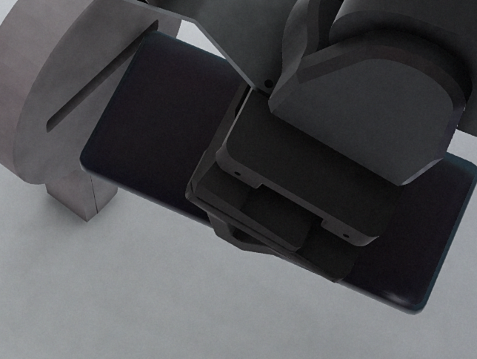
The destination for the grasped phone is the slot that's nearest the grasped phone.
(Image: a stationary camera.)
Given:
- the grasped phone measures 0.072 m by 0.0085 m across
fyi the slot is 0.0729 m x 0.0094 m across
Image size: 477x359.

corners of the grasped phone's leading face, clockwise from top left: [147, 28], [146, 37], [77, 166], [76, 157]
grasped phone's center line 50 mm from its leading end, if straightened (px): [204, 161]
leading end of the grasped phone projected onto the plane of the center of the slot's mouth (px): [94, 83]
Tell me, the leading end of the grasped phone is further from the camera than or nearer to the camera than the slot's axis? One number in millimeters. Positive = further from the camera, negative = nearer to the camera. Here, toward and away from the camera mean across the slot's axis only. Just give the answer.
-2.7
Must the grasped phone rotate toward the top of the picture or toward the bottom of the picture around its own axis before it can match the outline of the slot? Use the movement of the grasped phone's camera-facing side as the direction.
up
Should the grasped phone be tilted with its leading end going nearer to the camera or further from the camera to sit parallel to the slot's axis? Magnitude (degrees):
further, 10°
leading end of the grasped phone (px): [112, 96]
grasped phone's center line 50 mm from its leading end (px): [220, 142]
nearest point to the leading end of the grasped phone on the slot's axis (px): [121, 87]
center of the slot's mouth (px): [103, 75]
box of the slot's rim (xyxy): [46, 20, 158, 131]
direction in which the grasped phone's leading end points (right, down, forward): [-0.91, -0.38, 0.18]
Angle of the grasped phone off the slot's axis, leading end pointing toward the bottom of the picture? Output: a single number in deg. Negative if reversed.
12
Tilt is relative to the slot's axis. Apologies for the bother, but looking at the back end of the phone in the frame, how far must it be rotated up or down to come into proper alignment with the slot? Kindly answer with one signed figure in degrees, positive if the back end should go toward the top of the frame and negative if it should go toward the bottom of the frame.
-12°
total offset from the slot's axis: 5.8 mm
